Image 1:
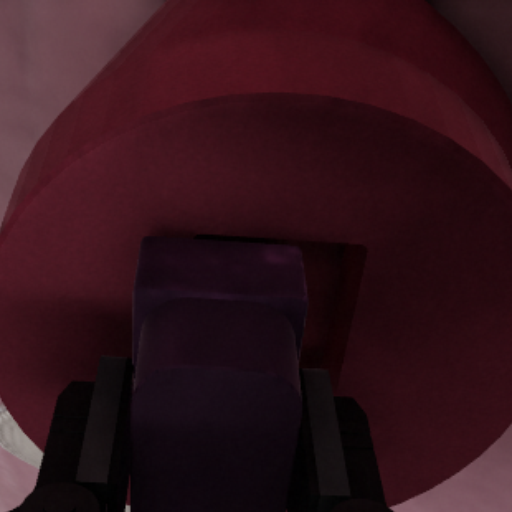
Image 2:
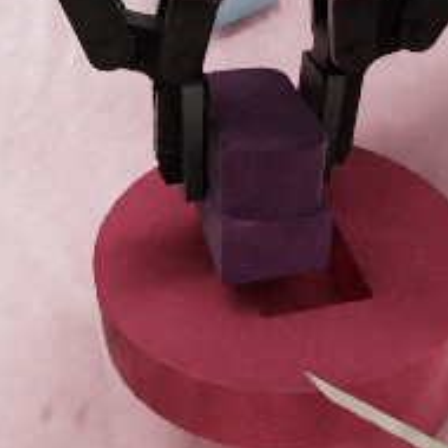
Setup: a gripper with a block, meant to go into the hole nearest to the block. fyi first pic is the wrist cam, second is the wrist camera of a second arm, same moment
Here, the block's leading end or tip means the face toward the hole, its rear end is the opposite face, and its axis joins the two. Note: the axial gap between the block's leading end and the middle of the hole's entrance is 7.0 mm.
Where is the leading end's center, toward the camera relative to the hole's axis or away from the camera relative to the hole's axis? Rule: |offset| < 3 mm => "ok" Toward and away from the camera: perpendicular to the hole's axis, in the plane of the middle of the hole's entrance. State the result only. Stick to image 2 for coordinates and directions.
ok

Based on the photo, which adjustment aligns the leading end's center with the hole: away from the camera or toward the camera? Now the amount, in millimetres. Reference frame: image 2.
0.4 mm away

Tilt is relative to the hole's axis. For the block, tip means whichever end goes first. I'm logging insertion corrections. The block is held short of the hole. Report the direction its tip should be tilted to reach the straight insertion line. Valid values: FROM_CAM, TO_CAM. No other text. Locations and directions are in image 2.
FROM_CAM

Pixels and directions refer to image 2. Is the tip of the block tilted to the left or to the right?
The tip is tilted to the right.

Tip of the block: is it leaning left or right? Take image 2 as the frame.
Right.

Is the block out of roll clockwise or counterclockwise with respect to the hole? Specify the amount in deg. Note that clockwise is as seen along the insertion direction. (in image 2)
0°

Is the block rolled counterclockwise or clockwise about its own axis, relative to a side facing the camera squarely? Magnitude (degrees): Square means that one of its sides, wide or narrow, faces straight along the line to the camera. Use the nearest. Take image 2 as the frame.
14° counterclockwise
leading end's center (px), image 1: (211, 370)
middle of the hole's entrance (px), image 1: (264, 362)
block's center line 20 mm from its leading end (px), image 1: (210, 431)
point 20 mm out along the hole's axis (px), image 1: (266, 427)
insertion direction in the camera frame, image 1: [0.01, -0.70, 0.71]
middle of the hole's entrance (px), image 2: (288, 237)
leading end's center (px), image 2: (251, 219)
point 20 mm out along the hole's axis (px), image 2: (294, 186)
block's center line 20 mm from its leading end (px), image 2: (253, 162)
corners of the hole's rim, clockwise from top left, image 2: (215, 185), (312, 173), (374, 298), (261, 318)
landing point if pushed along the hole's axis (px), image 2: (250, 236)
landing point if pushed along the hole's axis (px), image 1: (212, 348)
